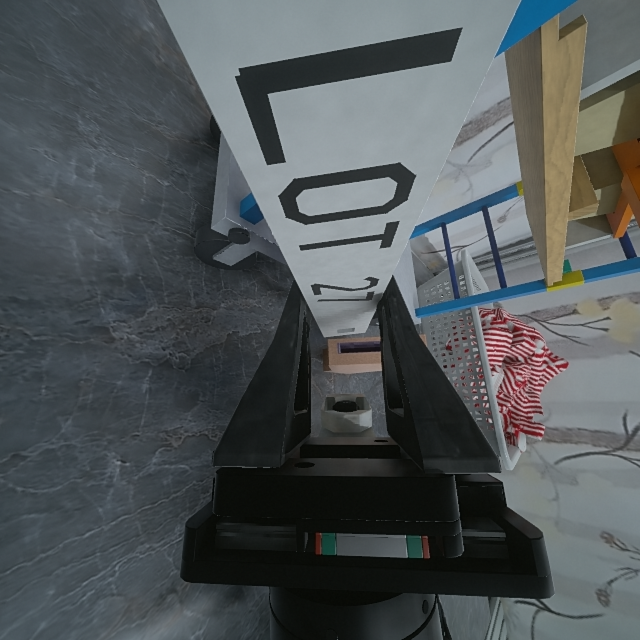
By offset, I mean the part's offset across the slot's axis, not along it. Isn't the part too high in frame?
Yes
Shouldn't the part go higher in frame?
No
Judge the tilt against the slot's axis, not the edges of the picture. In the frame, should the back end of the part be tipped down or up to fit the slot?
up
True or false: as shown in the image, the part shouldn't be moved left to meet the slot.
True
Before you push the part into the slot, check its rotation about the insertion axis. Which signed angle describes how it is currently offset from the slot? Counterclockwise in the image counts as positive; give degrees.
+3.8°
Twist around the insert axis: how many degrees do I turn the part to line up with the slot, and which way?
3.8°, clockwise
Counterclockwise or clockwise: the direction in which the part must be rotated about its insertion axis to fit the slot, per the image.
clockwise
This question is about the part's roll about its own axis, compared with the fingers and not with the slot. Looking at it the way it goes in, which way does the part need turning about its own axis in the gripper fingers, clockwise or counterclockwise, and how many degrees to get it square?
4.8° clockwise
